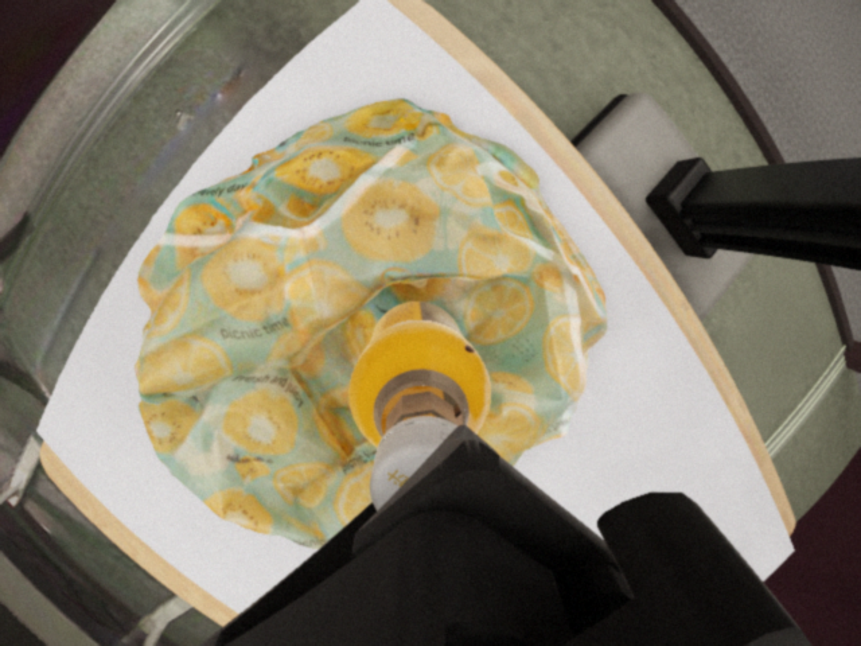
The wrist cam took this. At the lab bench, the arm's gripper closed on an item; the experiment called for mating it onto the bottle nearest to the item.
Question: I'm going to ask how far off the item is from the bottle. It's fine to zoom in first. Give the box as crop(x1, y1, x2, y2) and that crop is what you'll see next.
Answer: crop(360, 380, 500, 520)
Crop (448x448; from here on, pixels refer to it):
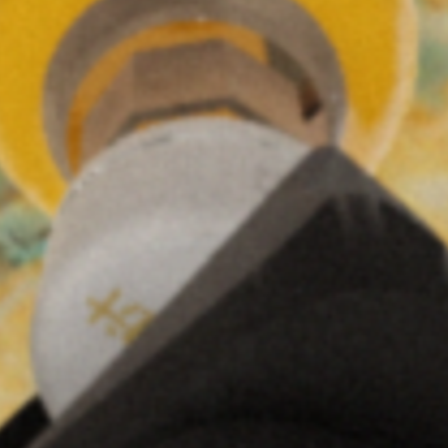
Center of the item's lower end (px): (210,262)
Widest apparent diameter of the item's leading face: 323 px
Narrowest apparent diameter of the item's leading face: 276 px
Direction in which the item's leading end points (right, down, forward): [0.02, -0.18, 0.98]
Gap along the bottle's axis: 10.5 mm
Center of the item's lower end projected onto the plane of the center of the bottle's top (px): (206,210)
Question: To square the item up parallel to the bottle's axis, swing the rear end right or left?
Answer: Right
